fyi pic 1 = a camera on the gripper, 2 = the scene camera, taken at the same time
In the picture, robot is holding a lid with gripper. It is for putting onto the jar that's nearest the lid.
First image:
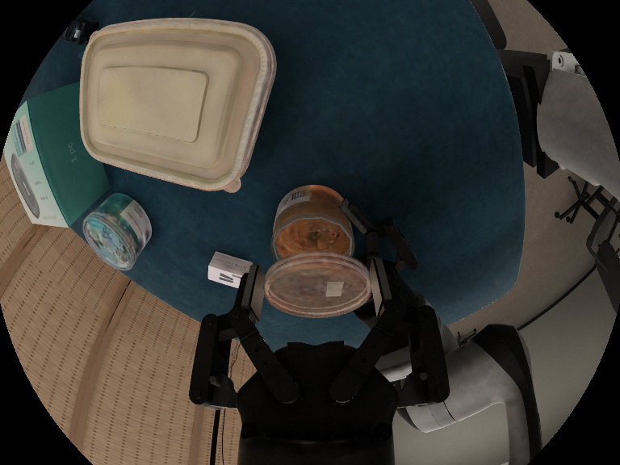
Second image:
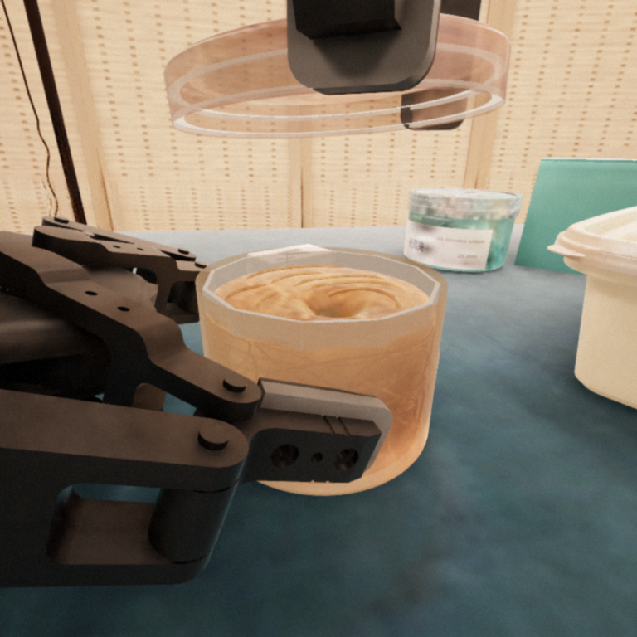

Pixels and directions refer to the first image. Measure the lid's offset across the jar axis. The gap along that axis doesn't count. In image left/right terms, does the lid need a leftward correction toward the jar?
Yes

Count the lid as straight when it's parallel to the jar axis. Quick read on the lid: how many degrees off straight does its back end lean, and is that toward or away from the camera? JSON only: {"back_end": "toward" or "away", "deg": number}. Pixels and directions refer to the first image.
{"back_end": "away", "deg": 5}

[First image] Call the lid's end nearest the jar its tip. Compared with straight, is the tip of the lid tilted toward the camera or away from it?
The tip is tilted 5° toward the camera.

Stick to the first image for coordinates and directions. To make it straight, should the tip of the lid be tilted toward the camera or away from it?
The tip should be tilted 5° away from the camera.

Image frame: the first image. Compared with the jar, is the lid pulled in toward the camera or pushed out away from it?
Pulled in

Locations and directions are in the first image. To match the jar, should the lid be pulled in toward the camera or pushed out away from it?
Pushed out
